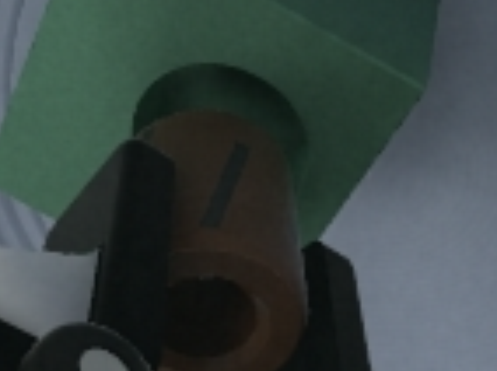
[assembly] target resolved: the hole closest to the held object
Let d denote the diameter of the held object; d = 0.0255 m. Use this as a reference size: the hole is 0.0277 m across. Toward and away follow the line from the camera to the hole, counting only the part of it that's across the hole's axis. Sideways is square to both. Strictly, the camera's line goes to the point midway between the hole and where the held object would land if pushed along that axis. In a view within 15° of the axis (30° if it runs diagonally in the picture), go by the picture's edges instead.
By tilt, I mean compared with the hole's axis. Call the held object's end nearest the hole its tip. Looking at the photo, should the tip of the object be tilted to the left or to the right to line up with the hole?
To the right.
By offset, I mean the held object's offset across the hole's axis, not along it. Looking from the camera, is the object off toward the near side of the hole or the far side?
Far side
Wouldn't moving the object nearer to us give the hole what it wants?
Yes
